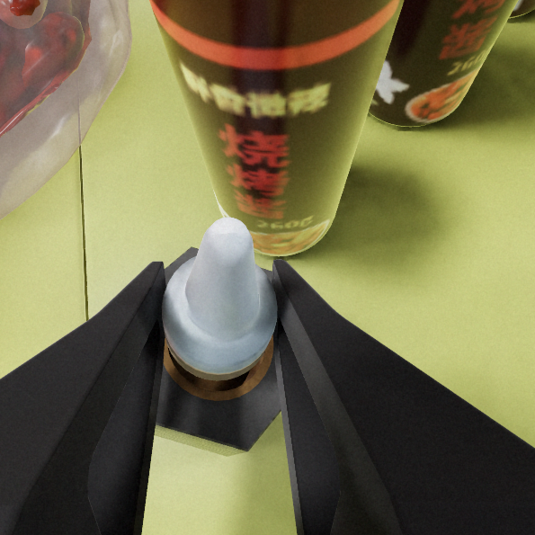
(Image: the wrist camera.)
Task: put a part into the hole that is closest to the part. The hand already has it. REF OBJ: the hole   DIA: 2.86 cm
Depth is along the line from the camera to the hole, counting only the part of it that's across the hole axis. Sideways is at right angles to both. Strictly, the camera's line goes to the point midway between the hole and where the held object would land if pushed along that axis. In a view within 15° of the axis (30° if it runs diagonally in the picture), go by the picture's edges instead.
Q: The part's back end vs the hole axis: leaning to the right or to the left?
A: left
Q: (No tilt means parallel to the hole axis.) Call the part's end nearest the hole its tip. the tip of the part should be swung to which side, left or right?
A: left
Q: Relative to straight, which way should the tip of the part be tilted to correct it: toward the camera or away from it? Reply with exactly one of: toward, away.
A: toward
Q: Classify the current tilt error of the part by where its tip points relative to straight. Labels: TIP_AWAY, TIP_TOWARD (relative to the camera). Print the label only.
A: TIP_AWAY
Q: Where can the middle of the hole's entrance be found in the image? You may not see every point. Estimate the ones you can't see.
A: (217, 338)
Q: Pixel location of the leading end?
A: (217, 326)
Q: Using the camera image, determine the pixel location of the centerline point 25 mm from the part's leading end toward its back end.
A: (221, 298)
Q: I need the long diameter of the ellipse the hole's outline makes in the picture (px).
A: 102
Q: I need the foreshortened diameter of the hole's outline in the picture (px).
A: 97
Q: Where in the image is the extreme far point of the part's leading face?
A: (243, 283)
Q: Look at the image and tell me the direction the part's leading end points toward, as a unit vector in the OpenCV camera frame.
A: [-0.04, 0.46, 0.89]
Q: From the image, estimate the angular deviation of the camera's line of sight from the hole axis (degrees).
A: 18
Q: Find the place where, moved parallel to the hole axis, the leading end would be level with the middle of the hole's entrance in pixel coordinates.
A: (211, 336)
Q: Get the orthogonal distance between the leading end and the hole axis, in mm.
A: 2
